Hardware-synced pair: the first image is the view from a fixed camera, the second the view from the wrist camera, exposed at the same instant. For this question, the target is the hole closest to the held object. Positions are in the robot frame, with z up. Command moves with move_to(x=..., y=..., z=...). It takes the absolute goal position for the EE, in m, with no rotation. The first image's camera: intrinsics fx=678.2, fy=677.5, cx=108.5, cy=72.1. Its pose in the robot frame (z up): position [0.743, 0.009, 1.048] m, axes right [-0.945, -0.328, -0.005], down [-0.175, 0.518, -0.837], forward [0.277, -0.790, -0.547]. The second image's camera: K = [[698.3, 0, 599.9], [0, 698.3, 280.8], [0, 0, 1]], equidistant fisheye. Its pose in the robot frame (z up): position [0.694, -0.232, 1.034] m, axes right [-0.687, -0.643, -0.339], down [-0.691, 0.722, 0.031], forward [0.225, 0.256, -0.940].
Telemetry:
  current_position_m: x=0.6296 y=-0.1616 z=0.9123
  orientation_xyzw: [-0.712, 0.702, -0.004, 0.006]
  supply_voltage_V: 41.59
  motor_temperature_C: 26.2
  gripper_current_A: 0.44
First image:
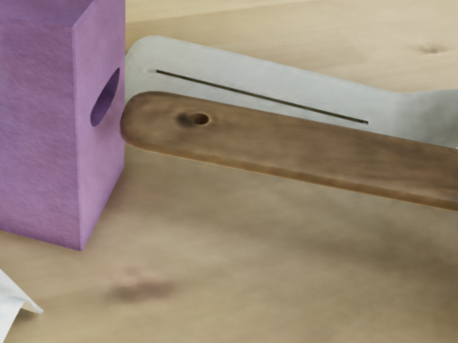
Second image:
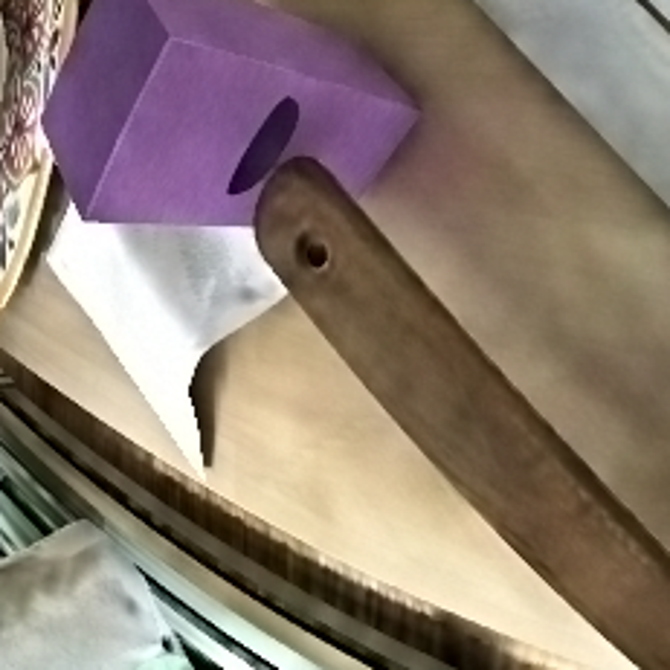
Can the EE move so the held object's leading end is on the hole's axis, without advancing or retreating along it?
move_to(x=0.6296, y=-0.1664, z=0.9143)
